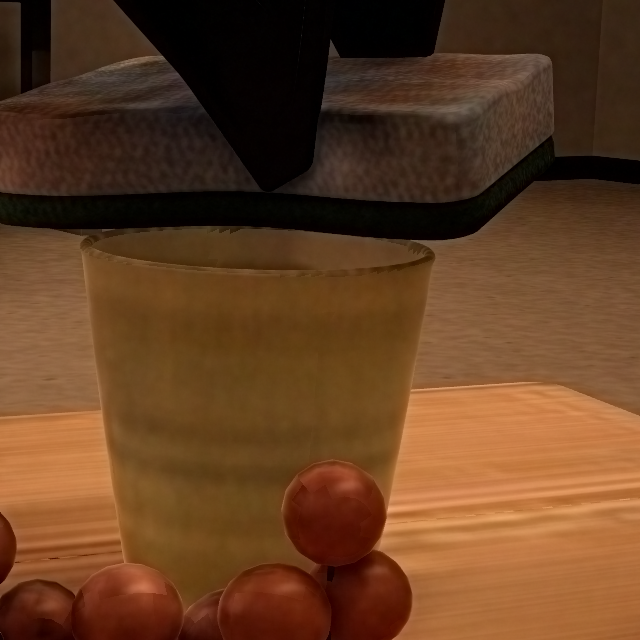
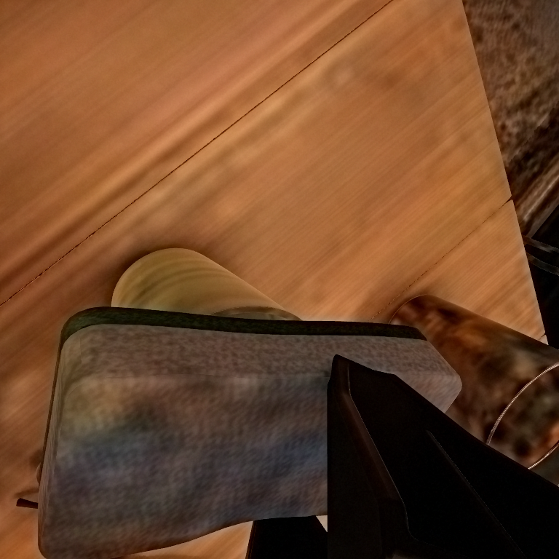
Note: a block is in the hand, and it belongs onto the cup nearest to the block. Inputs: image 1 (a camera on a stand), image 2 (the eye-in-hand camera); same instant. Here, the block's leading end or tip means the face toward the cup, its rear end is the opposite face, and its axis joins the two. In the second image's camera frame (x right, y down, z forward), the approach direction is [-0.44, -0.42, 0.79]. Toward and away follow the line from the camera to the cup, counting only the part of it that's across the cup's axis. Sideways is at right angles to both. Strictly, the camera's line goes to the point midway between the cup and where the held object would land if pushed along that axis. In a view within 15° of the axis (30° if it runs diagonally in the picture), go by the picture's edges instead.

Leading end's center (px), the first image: (274, 193)
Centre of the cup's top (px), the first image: (258, 244)
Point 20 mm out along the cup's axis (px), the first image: (260, 152)
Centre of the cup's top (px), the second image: (231, 406)
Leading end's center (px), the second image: (246, 400)
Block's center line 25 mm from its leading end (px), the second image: (272, 466)
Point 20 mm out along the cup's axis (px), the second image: (254, 446)
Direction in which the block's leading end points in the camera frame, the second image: [-0.35, -0.56, 0.75]
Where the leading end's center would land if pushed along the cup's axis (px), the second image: (234, 381)
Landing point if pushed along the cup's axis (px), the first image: (273, 239)
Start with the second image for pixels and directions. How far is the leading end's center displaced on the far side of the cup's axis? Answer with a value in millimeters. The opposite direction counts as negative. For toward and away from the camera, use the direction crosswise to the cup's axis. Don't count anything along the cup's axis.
-8.9
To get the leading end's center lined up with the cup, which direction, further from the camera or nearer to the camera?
Further
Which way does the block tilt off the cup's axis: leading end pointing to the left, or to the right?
Right
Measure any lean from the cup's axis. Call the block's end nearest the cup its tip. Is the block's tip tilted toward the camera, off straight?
Yes.
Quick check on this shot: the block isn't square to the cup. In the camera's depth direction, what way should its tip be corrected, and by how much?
Away from the camera, 6°
